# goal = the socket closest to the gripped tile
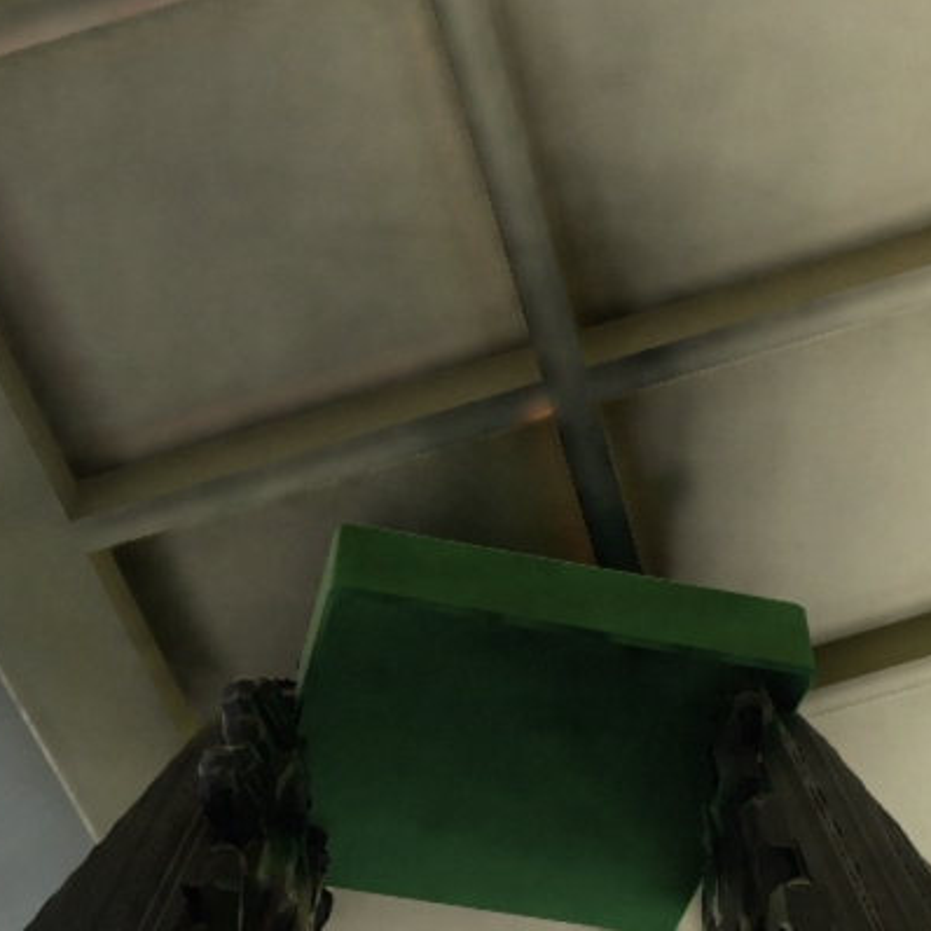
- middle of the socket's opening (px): [386, 652]
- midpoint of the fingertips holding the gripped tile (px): [507, 762]
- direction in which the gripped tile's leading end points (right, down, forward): [0.02, -0.57, 0.82]
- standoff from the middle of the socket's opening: 0.0056 m
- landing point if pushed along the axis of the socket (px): [504, 639]
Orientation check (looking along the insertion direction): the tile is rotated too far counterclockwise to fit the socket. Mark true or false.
False
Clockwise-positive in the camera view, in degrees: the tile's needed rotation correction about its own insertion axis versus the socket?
-28°
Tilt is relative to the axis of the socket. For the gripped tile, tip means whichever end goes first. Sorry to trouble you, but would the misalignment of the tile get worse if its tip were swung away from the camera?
No
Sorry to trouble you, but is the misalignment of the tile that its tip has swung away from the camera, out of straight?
No
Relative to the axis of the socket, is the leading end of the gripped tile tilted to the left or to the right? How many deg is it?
9° right
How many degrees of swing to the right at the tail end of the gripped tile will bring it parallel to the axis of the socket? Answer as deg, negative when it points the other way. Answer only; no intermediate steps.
9
